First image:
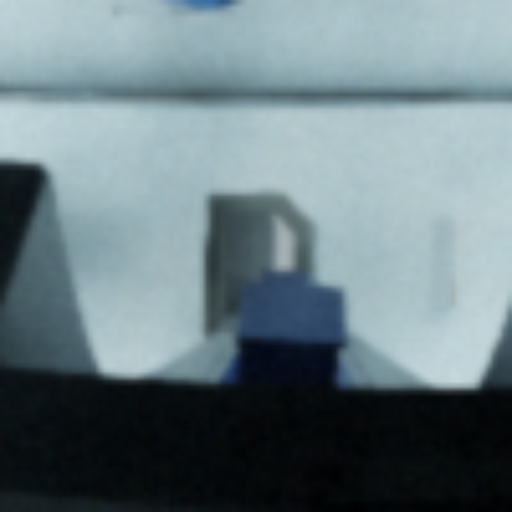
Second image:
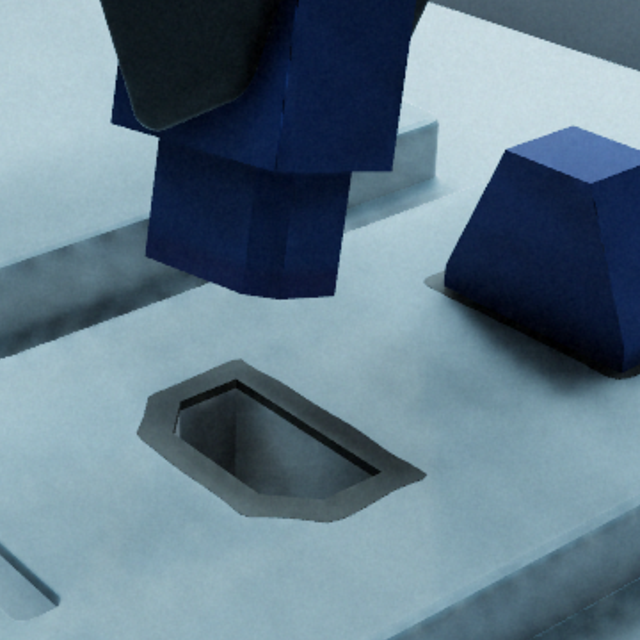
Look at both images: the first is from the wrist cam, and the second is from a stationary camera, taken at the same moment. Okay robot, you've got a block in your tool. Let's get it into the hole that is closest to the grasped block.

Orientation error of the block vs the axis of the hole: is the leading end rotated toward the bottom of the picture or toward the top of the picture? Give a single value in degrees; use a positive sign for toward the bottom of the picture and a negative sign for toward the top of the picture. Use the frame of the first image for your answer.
-6.8
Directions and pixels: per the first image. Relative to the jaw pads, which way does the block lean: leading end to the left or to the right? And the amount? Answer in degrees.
right, 0.2°
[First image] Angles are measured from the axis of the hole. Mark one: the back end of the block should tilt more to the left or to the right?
right
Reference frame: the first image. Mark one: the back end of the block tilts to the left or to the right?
left
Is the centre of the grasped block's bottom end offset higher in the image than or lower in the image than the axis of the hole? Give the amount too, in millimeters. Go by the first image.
lower, 4 mm
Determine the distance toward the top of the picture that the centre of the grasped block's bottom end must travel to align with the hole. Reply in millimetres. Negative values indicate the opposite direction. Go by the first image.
4
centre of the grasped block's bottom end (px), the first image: (289, 328)
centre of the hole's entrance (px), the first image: (259, 275)
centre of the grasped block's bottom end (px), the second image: (229, 273)
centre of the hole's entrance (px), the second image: (260, 442)
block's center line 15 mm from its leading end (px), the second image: (253, 90)
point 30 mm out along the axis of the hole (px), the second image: (266, 108)
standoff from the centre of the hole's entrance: 15 mm
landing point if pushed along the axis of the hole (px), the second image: (228, 426)
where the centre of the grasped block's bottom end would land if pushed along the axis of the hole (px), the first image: (263, 299)
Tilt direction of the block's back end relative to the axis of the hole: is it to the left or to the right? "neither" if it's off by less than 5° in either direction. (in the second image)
right
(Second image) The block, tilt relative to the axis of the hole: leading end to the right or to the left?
left
